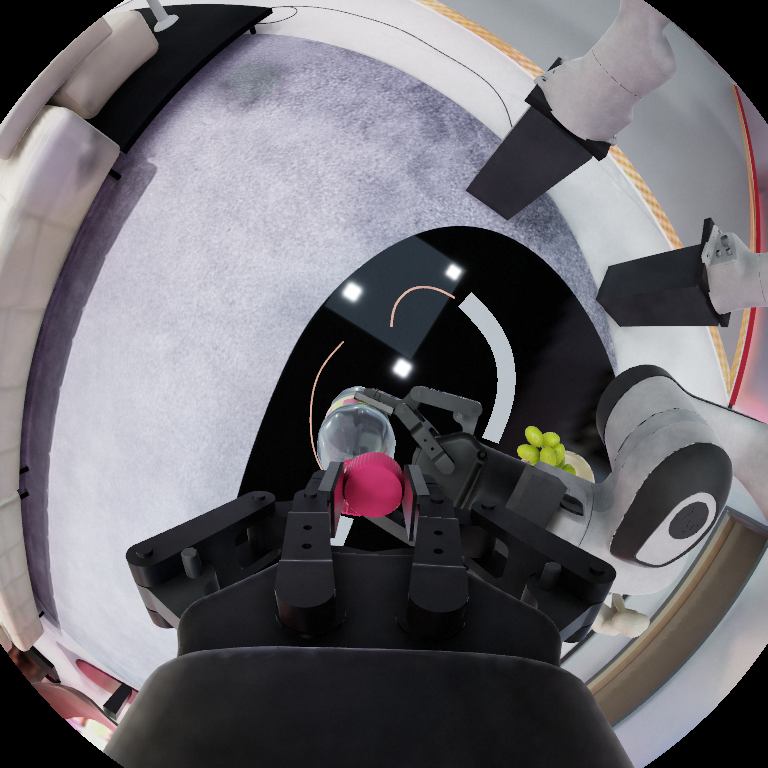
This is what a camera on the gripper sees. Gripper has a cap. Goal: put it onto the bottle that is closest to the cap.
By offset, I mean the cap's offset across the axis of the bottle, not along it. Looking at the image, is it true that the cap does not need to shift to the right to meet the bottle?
Yes

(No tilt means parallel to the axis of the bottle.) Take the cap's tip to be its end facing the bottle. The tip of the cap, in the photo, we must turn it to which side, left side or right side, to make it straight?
left

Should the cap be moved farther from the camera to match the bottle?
Yes
